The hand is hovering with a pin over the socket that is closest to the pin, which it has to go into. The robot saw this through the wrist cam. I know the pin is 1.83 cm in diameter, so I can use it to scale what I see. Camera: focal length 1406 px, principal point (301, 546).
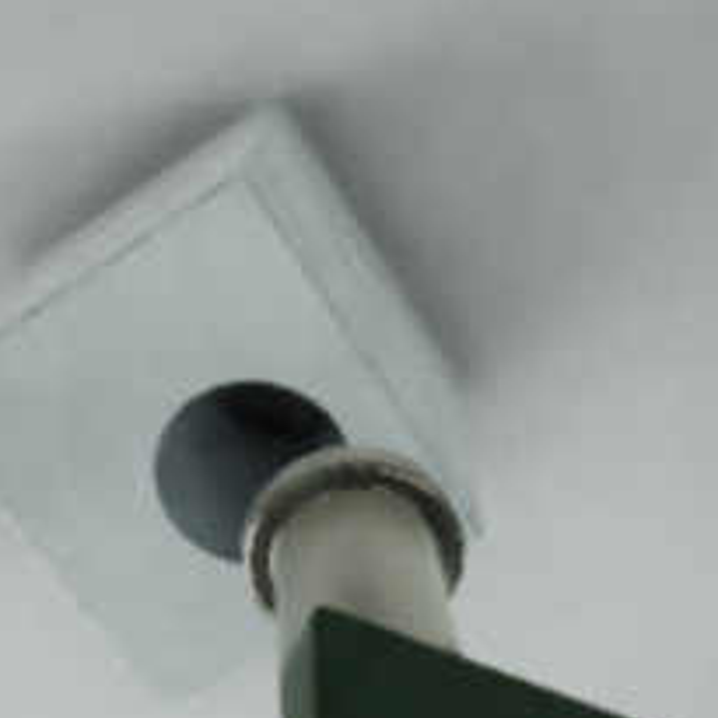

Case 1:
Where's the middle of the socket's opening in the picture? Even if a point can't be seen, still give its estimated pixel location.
(253, 476)
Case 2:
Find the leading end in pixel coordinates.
(351, 540)
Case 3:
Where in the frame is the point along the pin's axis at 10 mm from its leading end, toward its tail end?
(361, 603)
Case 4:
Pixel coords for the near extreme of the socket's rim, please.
(266, 382)
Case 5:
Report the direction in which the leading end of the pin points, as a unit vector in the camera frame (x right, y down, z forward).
[-0.04, -0.50, 0.87]
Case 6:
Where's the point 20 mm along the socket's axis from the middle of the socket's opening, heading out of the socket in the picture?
(234, 560)
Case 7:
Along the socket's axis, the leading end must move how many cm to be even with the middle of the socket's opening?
3.11 cm
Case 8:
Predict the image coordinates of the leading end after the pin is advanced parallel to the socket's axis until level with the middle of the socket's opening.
(359, 409)
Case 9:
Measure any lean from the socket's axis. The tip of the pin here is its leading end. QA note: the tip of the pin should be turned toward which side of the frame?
Right
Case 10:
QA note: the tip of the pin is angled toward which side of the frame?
Left
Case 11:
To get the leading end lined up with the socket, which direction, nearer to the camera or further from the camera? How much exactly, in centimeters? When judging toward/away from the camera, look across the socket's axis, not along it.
Further, 0.93 cm
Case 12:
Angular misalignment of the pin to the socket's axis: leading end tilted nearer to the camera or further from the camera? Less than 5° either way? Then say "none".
none
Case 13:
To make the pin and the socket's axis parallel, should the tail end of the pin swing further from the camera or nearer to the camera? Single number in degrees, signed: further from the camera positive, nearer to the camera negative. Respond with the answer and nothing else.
-3
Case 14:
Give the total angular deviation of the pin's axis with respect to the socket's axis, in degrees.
7°
